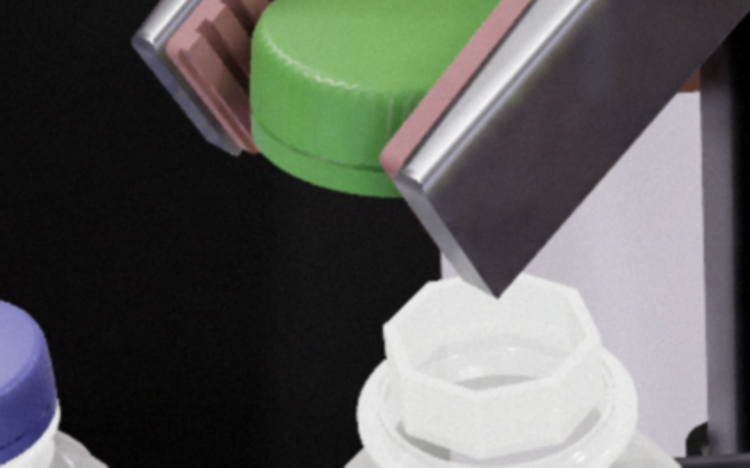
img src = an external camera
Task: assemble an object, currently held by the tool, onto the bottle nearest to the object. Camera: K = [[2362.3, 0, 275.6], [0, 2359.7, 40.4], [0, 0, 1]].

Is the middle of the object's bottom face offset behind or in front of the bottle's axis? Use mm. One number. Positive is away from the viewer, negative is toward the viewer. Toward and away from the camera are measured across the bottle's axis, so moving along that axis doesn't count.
-2.6
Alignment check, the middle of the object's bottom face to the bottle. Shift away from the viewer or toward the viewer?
away
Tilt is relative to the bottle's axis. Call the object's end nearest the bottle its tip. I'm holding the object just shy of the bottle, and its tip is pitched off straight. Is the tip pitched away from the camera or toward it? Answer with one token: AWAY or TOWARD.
TOWARD
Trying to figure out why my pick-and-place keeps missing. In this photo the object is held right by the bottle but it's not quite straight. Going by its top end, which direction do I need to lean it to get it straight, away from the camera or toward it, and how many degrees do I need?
Toward the camera, 3°
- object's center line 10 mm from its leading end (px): (394, 39)
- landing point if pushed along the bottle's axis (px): (414, 352)
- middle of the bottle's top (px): (490, 331)
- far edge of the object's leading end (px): (387, 62)
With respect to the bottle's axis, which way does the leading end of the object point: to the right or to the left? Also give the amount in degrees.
left, 6°
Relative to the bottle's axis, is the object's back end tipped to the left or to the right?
right
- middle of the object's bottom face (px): (392, 126)
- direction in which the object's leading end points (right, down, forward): [-0.01, 0.90, 0.44]
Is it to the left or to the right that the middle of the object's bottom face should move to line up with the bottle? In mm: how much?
right, 8.5 mm
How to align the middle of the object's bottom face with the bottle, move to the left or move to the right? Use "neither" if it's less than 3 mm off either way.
right
